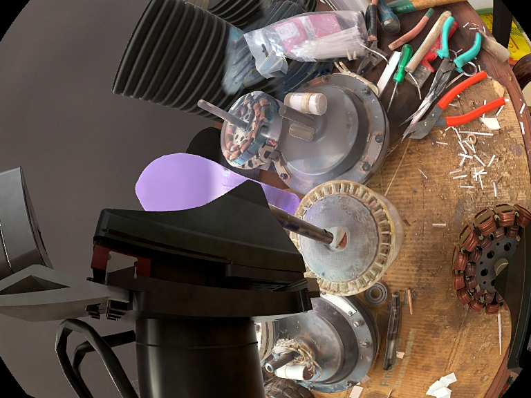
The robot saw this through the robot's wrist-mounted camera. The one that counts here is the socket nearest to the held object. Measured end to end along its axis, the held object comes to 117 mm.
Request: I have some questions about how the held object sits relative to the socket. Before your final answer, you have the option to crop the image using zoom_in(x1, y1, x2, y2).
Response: zoom_in(270, 180, 370, 280)
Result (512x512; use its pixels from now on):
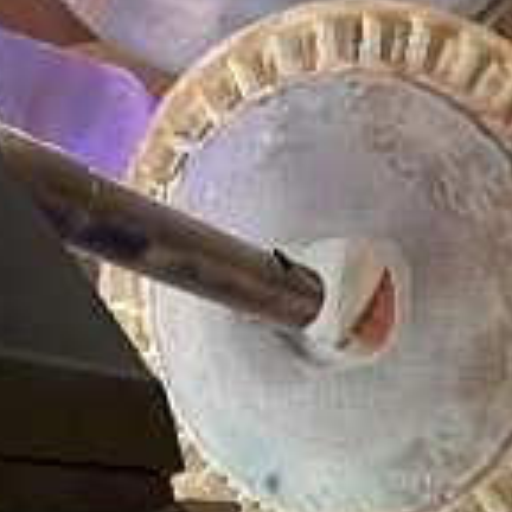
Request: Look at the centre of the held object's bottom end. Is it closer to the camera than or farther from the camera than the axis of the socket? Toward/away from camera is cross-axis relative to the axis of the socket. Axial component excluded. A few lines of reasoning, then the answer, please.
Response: Leading end at (298, 299), socket at (336, 302)
Gap along the axis ≈ 3.6 mm
Pushed straight in, it lands at (306, 297)
Its miss has a component of 28.1 px farther from the camera
Scale that way ≈ 4.23 px/mm
Offset = 28.1 / 4.23 = 6.6 mm
=> Farther
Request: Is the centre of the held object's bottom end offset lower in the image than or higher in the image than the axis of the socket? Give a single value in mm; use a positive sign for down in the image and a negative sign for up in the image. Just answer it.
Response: -2.2
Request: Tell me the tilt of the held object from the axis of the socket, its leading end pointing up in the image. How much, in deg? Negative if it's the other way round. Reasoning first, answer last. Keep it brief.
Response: Leading end at (298, 299)
50 mm back along its center line: (137, 232)
If it were straight, that would be at (163, 323)
The difference has a component of 94.7 px up in the image
At about 5.72 px/mm, that's 94.7 / 5.72 = 16.6 mm
Its back end leans asin(16.6 / 50) = 19° that way, so its leading end points down in the image
=> -19
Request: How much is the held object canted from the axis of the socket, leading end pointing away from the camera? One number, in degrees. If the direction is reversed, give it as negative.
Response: -5
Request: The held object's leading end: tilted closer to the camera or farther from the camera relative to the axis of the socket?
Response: Closer
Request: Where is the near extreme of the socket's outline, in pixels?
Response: (395, 290)
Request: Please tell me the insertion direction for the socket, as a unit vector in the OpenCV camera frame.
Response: [0.70, 0.07, 0.71]
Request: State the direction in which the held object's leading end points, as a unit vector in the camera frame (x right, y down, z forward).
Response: [0.77, 0.36, 0.53]
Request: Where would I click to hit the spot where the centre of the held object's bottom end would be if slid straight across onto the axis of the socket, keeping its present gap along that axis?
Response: (328, 304)
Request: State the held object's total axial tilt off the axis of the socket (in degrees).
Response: 20°
